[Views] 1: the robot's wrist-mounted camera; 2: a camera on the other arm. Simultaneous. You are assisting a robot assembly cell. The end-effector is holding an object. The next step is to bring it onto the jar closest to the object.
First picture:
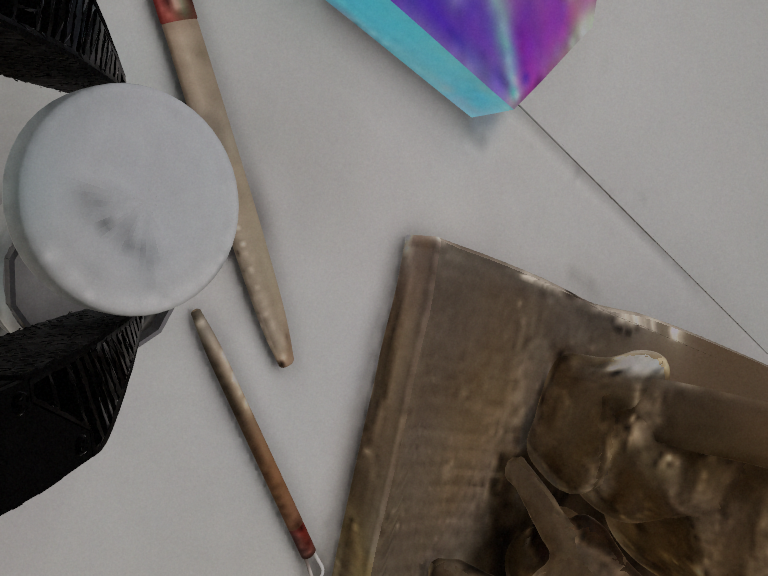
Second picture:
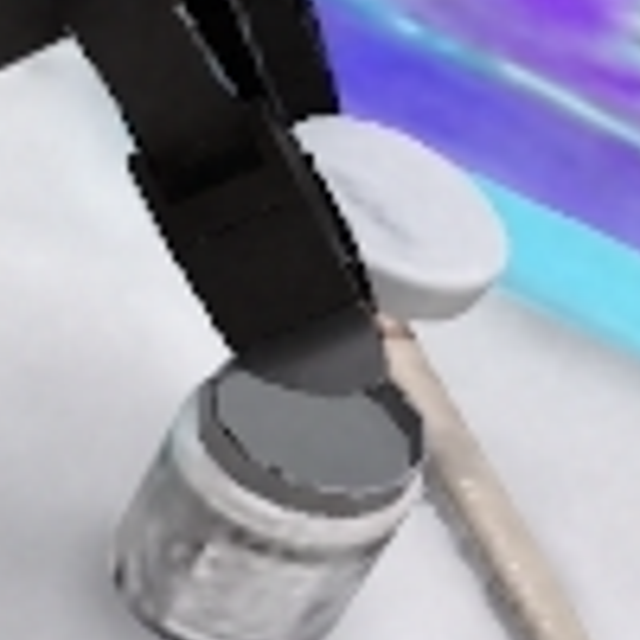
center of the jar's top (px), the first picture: (102, 279)
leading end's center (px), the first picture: (125, 202)
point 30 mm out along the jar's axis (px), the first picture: (136, 289)
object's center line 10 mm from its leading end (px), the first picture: (143, 202)
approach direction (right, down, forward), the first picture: [-0.65, -0.10, 0.75]
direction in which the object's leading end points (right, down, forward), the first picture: [-0.75, -0.08, 0.65]
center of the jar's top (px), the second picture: (321, 415)
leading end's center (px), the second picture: (366, 233)
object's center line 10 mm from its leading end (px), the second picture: (393, 201)
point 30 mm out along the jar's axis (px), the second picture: (381, 318)
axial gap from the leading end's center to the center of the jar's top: 35 mm
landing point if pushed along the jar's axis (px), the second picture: (298, 346)
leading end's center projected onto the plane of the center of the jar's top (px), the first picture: (86, 202)
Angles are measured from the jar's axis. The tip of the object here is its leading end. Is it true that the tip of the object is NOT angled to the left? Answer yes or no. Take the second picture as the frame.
no
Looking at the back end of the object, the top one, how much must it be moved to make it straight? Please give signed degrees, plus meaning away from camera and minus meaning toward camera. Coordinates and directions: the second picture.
-4°
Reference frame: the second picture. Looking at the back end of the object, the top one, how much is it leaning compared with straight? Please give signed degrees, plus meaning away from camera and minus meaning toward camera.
+4°
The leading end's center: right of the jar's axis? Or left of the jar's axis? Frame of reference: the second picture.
left
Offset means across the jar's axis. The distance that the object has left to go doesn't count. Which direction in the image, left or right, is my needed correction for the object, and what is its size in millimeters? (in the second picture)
Right, 13 mm
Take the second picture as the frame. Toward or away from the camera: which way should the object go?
Toward the camera
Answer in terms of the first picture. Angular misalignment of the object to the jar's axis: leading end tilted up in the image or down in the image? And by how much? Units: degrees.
2° down
